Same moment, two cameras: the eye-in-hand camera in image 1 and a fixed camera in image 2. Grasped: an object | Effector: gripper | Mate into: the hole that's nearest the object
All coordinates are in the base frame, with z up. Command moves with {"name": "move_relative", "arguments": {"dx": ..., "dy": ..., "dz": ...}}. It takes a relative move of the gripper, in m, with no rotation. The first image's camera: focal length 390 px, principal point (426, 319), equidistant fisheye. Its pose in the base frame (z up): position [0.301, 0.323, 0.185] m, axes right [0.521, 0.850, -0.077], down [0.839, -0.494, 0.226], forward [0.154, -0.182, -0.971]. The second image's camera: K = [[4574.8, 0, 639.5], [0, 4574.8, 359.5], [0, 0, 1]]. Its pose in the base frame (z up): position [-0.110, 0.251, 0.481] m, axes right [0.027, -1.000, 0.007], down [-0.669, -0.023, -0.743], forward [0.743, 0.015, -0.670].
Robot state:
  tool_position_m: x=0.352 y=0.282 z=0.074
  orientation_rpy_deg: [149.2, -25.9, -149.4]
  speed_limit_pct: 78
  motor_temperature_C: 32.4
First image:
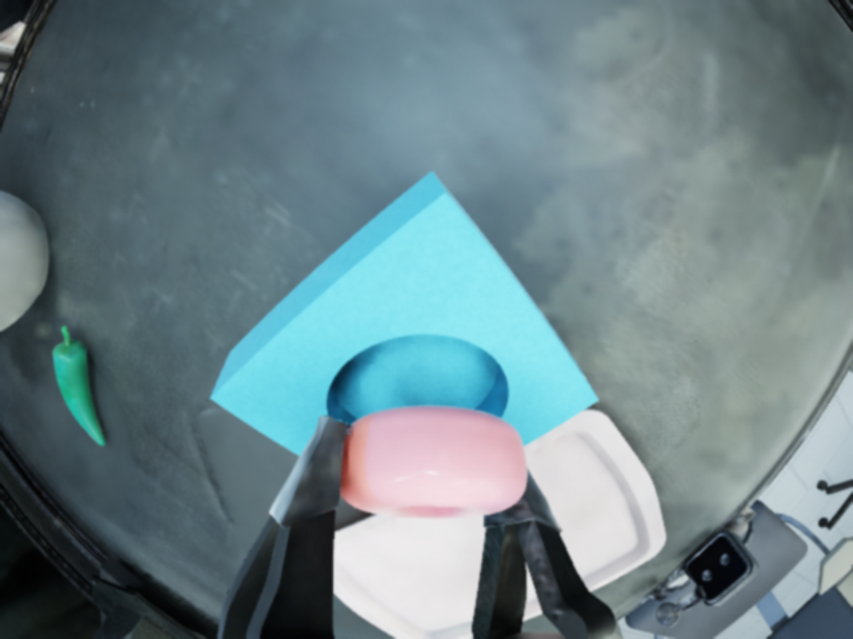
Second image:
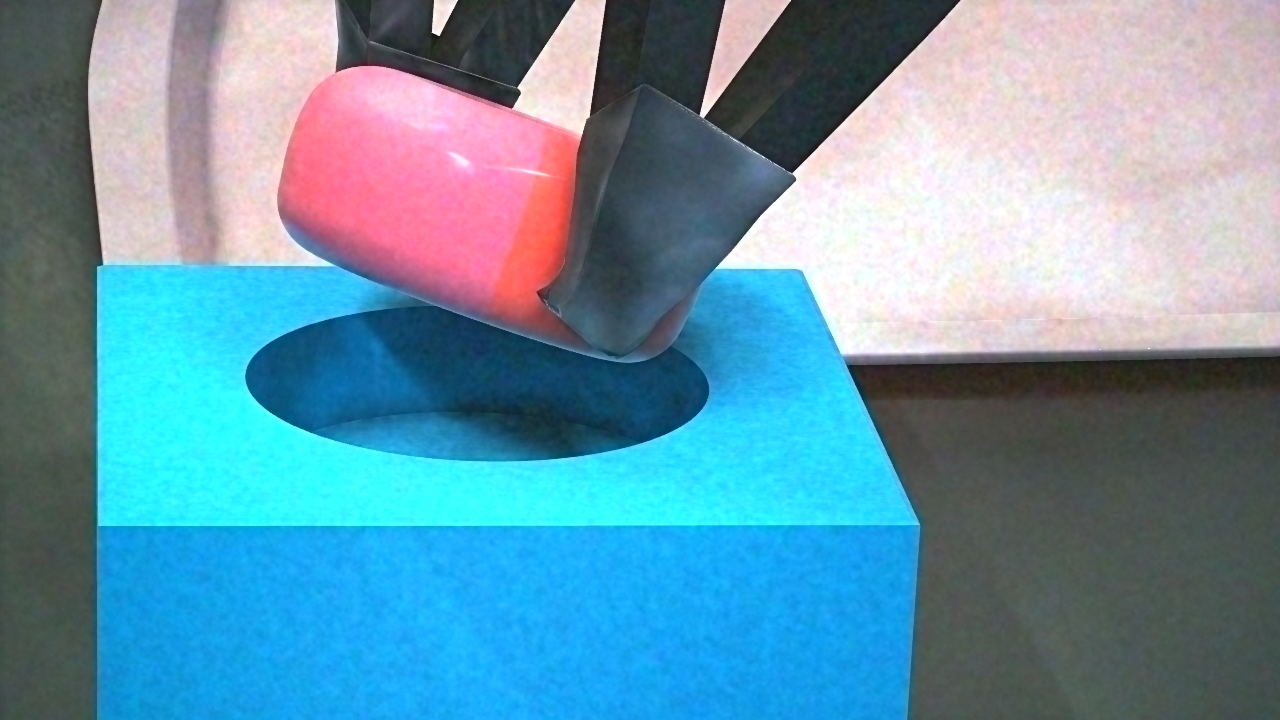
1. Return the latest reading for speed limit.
78%
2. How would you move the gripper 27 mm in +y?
{"name": "move_relative", "arguments": {"dx": 0.000, "dy": 0.027, "dz": 0.000}}
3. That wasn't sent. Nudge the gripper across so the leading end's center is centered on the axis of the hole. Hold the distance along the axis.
{"name": "move_relative", "arguments": {"dx": -0.002, "dy": -0.002, "dz": 0.001}}
